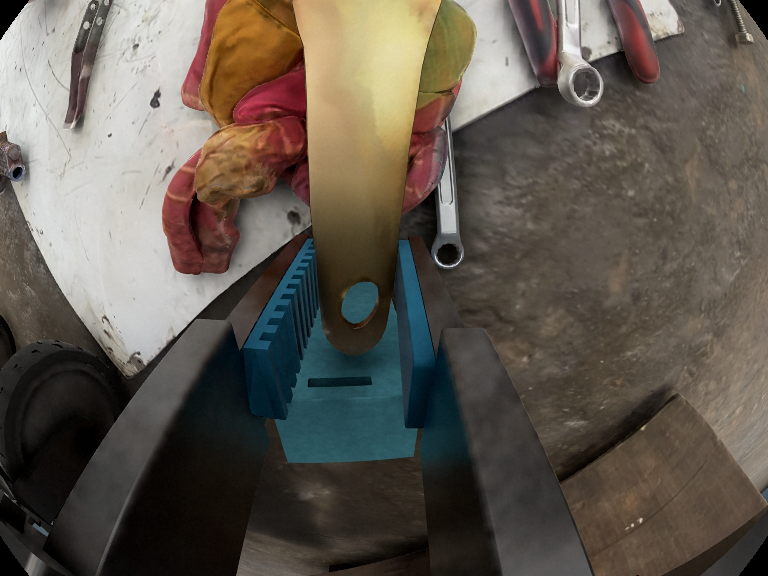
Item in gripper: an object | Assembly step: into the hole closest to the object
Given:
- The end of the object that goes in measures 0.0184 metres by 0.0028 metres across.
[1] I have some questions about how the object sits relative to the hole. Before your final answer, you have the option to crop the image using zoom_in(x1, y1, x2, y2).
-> zoom_in(140, 120, 530, 510)
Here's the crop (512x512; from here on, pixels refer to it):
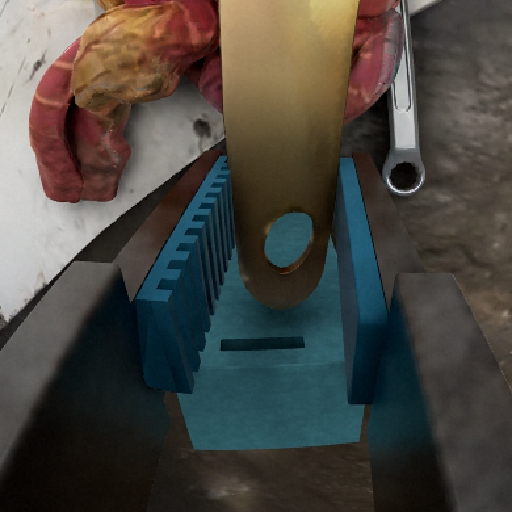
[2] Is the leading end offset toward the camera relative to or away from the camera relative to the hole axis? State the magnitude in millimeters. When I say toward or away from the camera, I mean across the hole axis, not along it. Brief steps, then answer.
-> Leading end at [281, 307], hole at [262, 343]
Gap along the axis ≈ 9.0 mm
Pushed straight in, it lands at [282, 336]
Its miss has a component of 6.4 px away from the camera
Scale that way ≈ 2.71 px/mm
Offset = 6.4 / 2.71 = 2.4 mm
So: Away, 2.4 mm
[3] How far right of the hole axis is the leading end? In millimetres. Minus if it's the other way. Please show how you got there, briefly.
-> Leading end at [281, 307], hole at [262, 343]
Gap along the axis ≈ 9.0 mm
Pushed straight in, it lands at [282, 336]
Its miss has a component of 20.9 px right
Scale that way ≈ 4.18 px/mm
Offset = 20.9 / 4.18 = 5.0 mm
So: +5.0
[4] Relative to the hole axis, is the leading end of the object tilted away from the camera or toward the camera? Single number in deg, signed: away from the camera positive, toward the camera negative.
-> +2
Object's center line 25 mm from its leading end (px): [280, 207]
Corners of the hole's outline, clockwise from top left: [220, 339], [303, 336], [304, 348], [219, 351]
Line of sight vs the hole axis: 49°
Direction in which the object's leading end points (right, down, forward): [-0.04, 0.90, 0.44]
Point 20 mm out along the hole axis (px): [257, 272]
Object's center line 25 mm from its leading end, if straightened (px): [279, 205]
